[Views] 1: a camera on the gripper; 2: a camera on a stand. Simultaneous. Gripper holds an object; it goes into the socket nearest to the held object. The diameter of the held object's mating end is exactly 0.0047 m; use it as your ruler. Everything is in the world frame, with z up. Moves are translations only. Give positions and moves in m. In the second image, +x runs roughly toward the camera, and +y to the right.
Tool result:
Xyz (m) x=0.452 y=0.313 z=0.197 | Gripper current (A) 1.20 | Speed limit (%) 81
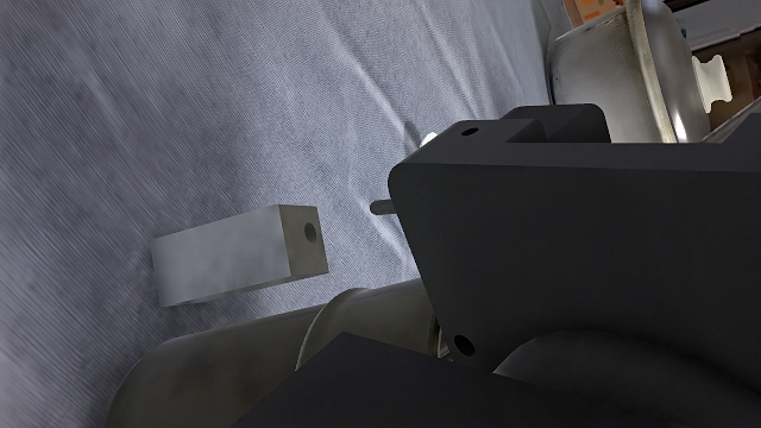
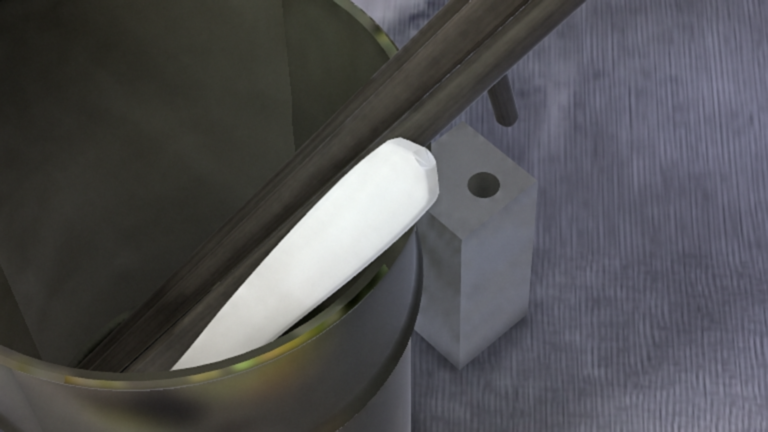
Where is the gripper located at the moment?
x=0.452 y=0.313 z=0.197
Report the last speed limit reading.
81%
